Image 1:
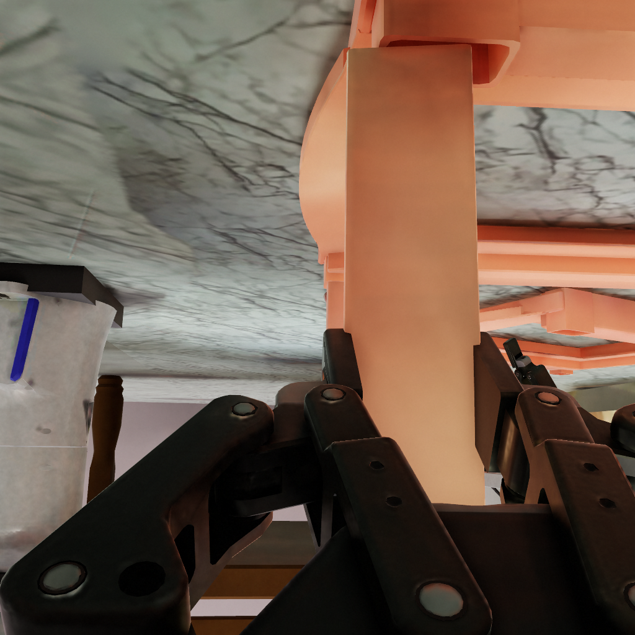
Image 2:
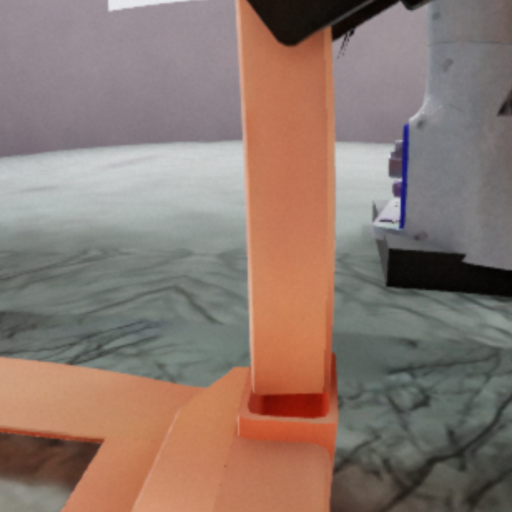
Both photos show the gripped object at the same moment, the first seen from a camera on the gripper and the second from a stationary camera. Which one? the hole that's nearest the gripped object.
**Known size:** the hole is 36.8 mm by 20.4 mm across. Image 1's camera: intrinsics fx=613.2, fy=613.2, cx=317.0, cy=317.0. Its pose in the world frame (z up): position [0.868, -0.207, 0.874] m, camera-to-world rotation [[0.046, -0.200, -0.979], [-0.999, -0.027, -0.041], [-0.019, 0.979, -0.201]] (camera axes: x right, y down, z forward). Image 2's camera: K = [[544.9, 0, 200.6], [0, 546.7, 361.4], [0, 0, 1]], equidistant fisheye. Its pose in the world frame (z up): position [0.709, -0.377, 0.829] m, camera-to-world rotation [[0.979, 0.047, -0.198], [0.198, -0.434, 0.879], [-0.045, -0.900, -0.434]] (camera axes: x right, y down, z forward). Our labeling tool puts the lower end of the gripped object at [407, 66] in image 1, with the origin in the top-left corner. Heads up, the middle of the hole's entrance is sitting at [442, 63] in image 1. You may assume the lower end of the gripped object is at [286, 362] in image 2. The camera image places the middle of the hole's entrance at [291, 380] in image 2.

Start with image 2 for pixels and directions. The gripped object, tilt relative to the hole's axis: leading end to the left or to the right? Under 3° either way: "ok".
ok

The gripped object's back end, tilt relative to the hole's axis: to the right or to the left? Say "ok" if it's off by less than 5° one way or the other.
ok

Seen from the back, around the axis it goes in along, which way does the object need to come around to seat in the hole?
Clockwise

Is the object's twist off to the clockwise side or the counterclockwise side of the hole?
counterclockwise

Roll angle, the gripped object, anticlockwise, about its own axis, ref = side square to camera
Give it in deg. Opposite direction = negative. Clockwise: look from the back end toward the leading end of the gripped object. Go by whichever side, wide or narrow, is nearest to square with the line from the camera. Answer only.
5

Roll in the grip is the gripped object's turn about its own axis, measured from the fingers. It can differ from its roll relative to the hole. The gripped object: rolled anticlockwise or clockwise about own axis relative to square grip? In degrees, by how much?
Anticlockwise, 8°

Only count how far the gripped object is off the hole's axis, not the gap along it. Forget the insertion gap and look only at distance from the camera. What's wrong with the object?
Too far from the camera.

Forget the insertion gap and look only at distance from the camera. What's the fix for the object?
Move it toward the camera.
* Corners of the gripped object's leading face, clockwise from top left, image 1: [346, 48], [472, 43], [463, 82], [349, 86]
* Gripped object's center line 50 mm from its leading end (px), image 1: [408, 223]
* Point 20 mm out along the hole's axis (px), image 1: [444, 124]
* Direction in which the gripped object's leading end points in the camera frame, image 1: [0.02, -0.98, 0.19]
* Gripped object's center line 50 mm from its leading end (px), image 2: [285, 181]
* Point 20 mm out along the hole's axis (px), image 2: [293, 309]
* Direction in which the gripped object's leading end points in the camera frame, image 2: [0.06, 0.90, 0.43]
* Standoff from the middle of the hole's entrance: 0.2 mm
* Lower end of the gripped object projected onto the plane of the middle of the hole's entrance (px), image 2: [286, 363]
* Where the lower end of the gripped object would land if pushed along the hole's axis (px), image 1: [407, 65]

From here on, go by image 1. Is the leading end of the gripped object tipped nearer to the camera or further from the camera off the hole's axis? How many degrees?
Nearer, 1°
